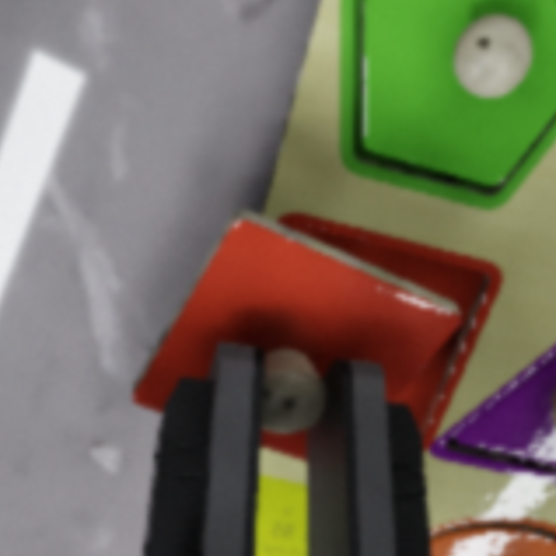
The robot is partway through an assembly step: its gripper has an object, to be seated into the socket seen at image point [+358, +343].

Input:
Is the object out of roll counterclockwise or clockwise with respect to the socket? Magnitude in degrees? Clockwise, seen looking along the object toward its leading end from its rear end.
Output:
Clockwise, 13 degrees
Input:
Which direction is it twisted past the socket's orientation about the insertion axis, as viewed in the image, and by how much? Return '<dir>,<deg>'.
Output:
clockwise,13
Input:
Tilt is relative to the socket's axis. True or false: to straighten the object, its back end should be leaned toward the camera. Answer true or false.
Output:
true
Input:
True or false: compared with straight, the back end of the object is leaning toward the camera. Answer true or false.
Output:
false
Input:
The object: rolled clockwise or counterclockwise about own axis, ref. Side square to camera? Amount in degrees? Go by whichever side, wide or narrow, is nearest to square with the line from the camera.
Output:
Clockwise, 34 degrees
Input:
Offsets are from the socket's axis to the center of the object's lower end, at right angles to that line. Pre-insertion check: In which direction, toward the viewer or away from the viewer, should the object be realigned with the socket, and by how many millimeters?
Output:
Away from the viewer, 16.9 mm
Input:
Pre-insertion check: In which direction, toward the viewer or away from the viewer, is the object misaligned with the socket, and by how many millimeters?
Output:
Toward the viewer, 16.9 mm
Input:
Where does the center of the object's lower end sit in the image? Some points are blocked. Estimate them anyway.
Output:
(290, 348)
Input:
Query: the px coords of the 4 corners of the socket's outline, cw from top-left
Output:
(285, 219), (495, 273), (419, 449), (230, 409)
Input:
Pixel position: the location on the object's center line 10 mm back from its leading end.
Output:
(294, 388)
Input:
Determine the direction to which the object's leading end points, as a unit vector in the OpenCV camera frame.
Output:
[-0.06, -0.65, 0.76]
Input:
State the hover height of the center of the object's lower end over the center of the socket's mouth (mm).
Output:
28.0 mm
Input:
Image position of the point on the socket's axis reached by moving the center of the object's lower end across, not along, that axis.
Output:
(378, 415)
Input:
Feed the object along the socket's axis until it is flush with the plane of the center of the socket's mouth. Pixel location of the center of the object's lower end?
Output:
(283, 284)
